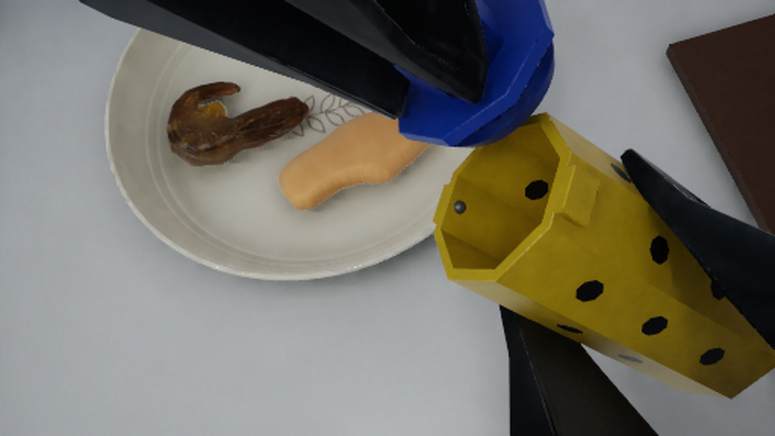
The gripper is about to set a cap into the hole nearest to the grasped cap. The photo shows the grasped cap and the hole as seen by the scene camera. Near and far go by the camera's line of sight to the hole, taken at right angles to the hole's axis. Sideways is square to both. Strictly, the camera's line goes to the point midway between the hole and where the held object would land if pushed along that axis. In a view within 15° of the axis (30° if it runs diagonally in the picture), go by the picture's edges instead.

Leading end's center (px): (499, 92)
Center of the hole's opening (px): (495, 196)
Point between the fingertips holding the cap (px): (448, 55)
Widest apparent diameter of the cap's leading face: 139 px
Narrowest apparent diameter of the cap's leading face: 76 px
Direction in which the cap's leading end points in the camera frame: [0.69, 0.48, 0.55]
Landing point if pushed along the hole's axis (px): (518, 105)
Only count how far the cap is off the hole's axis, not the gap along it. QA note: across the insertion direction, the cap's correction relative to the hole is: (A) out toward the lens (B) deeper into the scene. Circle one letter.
A
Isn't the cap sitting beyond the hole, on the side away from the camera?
Yes
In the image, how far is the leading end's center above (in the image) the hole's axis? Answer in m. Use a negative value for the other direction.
0.0233
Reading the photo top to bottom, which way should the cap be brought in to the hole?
Toward the bottom
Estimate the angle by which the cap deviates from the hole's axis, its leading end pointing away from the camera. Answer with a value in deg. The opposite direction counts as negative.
4.3
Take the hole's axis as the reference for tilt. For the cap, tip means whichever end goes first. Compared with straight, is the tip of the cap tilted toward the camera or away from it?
The tip is tilted 4.3° away from the camera.
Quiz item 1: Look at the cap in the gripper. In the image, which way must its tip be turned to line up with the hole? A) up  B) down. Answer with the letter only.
A
